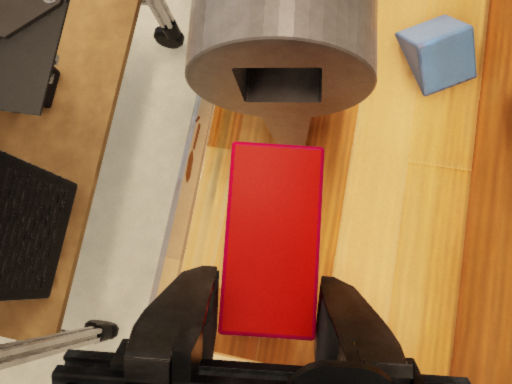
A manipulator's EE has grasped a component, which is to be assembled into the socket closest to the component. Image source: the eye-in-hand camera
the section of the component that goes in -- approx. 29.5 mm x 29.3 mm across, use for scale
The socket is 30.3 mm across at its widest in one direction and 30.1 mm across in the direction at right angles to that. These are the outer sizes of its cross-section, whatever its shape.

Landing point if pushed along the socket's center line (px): (280,83)
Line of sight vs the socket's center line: 66°
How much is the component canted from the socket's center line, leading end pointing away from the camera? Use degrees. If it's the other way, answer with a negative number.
-4
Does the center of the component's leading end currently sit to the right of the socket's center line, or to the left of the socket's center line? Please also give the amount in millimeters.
Right, 0.1 mm
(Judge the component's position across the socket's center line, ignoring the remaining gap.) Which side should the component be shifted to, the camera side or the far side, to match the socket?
The far side, 2.7 mm.
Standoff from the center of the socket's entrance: 25.7 mm
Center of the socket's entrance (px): (279,86)
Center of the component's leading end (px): (276,152)
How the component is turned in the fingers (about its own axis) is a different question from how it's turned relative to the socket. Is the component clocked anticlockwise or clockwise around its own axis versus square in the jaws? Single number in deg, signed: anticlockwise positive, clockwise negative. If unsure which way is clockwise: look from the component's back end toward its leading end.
0
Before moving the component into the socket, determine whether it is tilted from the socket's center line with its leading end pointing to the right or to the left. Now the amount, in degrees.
Right, 1°
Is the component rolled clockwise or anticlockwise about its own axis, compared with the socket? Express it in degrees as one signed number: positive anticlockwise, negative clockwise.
-8
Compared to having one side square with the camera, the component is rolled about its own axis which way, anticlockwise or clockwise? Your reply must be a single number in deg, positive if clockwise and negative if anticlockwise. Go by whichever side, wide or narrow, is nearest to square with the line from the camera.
+2
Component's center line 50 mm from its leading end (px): (267,299)
